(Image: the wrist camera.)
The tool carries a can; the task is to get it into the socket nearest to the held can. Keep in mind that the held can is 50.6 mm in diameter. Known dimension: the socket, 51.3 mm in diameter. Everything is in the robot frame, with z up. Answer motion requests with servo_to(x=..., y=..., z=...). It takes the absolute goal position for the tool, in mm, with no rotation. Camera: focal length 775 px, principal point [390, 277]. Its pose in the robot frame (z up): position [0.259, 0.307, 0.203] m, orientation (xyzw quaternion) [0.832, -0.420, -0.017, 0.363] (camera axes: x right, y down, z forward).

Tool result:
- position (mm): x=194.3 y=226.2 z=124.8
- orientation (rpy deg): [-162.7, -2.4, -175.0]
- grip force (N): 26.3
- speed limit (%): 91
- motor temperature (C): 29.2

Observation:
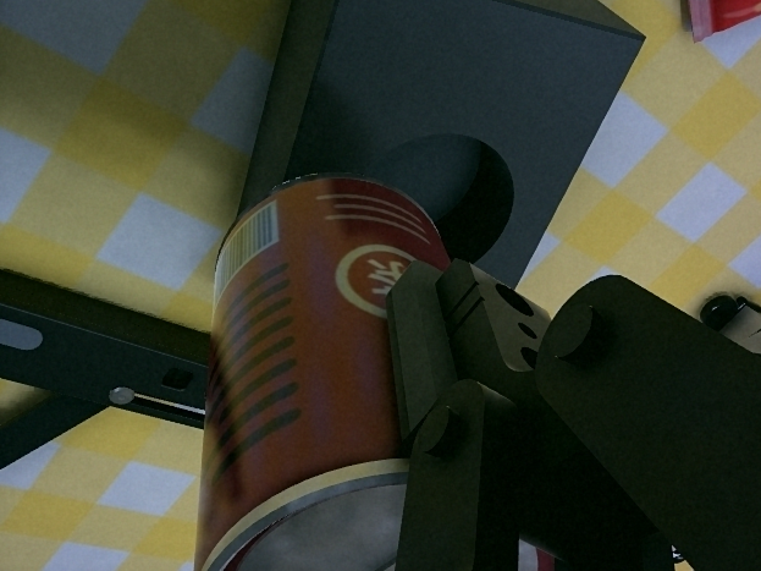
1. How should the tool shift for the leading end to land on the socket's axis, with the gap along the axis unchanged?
servo_to(x=205.9, y=188.5, z=124.8)
